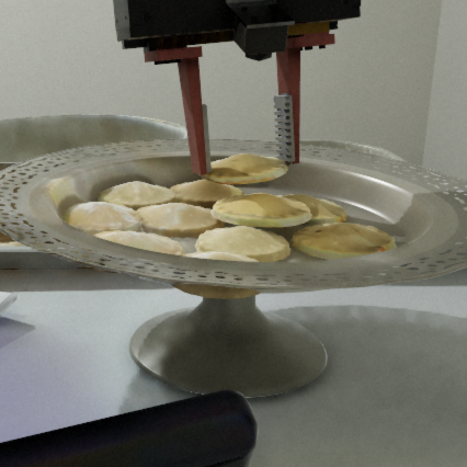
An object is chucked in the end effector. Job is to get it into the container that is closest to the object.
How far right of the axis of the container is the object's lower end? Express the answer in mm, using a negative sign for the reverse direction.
4
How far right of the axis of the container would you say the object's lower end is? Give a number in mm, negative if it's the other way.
4
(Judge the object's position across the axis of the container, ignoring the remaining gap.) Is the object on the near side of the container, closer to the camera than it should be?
No
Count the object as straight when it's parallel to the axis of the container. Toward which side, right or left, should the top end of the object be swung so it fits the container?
right
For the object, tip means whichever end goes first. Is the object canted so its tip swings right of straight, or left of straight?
Right
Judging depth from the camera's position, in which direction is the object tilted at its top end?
Toward the camera's position
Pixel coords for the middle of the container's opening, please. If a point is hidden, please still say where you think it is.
[236, 197]
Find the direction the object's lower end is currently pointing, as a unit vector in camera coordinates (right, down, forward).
[0.07, 0.94, 0.33]
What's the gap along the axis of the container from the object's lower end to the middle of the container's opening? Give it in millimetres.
4 mm
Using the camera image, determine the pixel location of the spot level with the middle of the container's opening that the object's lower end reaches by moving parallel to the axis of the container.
[244, 178]
